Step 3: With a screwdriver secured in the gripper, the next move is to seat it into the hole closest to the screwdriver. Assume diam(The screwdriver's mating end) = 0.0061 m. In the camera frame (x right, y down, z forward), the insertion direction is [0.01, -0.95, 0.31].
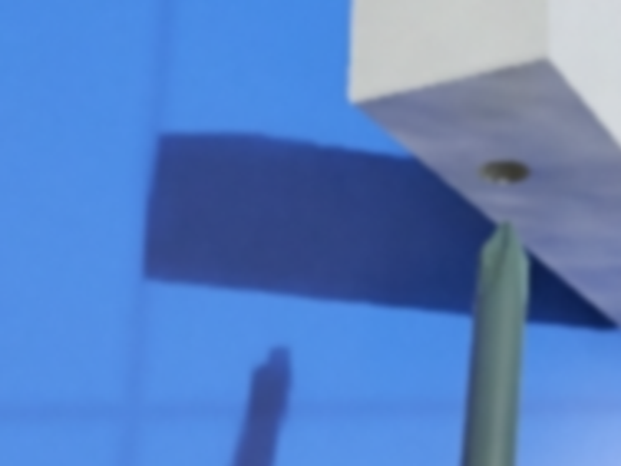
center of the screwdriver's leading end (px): [506, 224]
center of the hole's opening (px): [503, 172]
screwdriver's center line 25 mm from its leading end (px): [492, 410]
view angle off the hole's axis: 65°
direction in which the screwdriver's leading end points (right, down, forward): [0.07, -0.87, 0.48]
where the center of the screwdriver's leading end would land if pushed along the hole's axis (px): [506, 150]
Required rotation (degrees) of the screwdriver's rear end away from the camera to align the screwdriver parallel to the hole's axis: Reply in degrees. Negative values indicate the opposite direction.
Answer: 11
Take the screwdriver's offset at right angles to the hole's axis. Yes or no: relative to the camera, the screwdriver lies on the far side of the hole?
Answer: No
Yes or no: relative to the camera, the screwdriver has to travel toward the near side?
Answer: No
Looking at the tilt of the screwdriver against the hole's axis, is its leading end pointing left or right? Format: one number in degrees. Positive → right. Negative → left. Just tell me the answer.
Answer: 4
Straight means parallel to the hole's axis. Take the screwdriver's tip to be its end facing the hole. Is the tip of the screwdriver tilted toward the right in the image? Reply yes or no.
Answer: yes
